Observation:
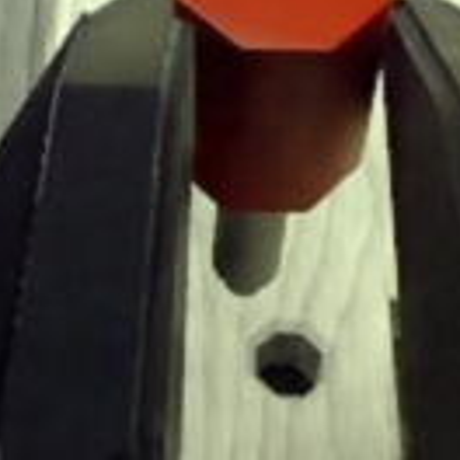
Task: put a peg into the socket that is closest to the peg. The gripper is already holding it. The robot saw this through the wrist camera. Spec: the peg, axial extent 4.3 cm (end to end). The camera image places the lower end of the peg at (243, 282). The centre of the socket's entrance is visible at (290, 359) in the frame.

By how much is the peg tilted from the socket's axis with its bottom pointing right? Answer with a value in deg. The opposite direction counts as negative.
+1.5

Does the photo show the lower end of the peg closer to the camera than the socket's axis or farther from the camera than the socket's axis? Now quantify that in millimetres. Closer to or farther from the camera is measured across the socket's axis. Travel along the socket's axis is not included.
closer, 10 mm
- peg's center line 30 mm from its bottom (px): (268, 76)
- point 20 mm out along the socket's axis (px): (313, 257)
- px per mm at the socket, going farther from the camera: 8.7
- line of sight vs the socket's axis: 28.9°
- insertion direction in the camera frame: [-0.05, 0.72, 0.70]
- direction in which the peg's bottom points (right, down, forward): [-0.02, 0.71, 0.70]
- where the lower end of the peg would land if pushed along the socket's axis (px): (216, 438)
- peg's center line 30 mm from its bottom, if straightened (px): (279, 74)
